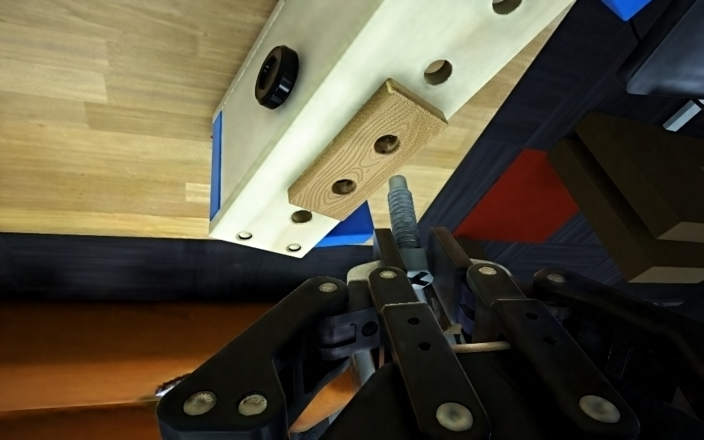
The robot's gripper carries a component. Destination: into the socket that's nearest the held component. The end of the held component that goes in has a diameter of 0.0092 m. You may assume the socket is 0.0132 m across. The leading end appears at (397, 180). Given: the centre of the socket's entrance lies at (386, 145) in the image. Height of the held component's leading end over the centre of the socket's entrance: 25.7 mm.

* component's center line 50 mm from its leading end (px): (412, 275)
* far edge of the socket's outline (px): (389, 153)
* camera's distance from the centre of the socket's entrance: 21.3 cm
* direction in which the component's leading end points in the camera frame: [-0.06, -0.82, 0.57]
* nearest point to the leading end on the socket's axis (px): (398, 182)
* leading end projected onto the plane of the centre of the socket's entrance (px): (385, 142)
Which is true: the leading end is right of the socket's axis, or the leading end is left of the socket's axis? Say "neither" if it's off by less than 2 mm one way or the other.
neither
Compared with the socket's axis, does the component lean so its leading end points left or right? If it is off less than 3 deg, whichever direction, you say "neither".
right
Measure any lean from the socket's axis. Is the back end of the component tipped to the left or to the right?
left
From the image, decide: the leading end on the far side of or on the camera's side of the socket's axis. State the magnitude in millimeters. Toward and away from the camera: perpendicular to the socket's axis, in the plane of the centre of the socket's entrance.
camera's side, 1.9 mm
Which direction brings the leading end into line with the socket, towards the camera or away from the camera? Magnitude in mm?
away, 1.9 mm
